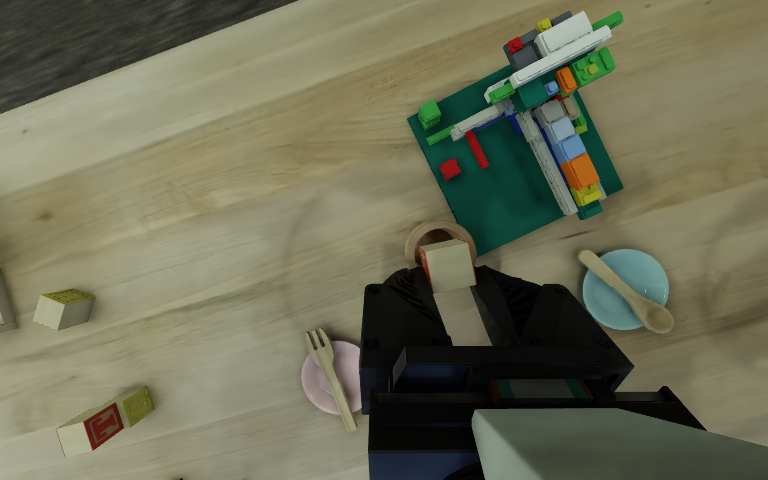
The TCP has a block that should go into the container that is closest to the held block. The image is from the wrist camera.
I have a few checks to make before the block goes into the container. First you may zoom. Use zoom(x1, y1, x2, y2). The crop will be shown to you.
zoom(380, 190, 510, 320)
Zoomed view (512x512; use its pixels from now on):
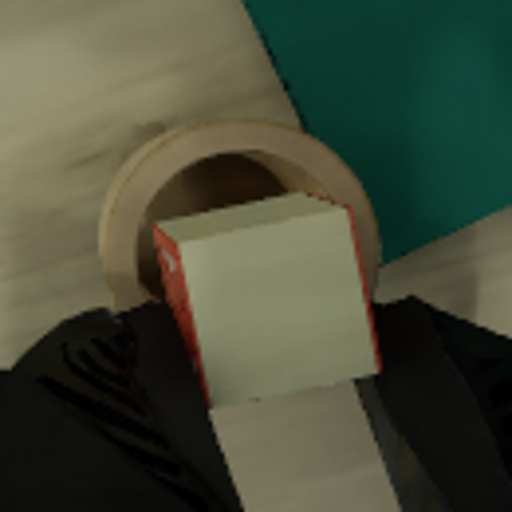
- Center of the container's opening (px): (241, 255)
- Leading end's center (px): (242, 279)
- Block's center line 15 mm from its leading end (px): (260, 293)
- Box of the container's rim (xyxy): [136, 150, 348, 359]
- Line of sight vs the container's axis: 10.3°
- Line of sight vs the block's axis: 15.4°
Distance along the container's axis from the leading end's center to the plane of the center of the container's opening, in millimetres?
Can't tell exactly from nearly end-on: roughly 9 to 33 mm. A side view would settle it.
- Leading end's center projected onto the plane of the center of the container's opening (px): (228, 268)
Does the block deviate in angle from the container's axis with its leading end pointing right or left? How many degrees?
Left, 3.5°
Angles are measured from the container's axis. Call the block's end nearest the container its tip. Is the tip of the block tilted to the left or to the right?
The tip is tilted to the left.
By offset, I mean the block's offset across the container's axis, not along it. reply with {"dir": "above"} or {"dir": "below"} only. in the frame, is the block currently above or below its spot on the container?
{"dir": "below"}
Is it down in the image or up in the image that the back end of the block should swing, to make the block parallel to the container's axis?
Up
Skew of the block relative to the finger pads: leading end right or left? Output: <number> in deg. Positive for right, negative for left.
+0.6
